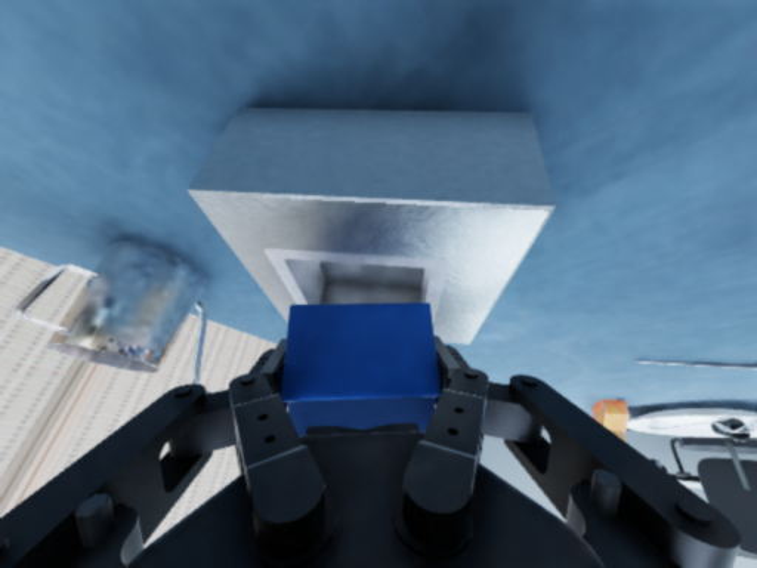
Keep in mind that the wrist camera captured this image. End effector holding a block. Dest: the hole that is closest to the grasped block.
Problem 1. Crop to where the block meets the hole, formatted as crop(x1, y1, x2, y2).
crop(230, 170, 490, 430)
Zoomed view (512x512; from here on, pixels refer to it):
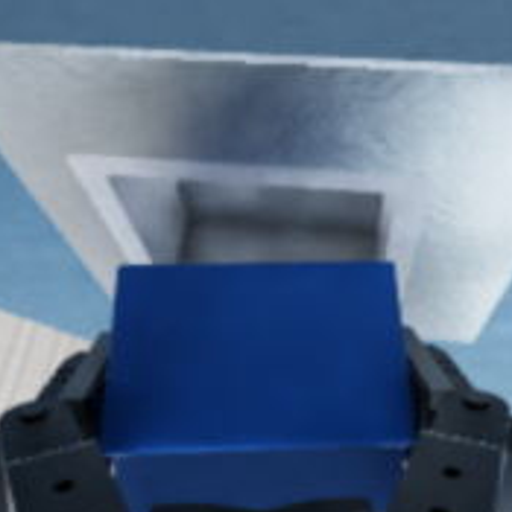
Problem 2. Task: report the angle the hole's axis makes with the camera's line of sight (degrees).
63
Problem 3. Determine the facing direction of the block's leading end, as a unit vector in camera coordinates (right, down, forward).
[-0.04, -0.90, 0.43]
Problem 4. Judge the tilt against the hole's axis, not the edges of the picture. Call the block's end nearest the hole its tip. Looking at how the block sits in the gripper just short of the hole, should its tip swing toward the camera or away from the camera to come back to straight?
Its tip should swing 4° away from the camera.
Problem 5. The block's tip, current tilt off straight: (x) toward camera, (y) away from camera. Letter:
x
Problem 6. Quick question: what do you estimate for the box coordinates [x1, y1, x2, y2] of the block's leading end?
[115, 260, 396, 337]
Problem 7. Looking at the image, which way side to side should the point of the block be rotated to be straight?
Right
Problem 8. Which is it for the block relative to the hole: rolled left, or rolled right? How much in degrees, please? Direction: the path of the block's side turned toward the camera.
6 degrees right
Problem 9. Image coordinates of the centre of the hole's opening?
(260, 253)
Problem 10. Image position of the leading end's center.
(257, 305)
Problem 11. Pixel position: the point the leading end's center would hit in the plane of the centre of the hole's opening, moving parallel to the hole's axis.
(262, 275)
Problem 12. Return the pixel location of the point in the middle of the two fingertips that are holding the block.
(258, 365)
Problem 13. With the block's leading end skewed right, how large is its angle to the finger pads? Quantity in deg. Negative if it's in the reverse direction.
0
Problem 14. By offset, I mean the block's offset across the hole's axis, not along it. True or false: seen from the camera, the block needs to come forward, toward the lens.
True
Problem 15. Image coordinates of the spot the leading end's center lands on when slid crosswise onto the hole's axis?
(255, 284)
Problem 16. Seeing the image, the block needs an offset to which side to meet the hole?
The left
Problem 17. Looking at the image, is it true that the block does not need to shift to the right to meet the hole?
Yes
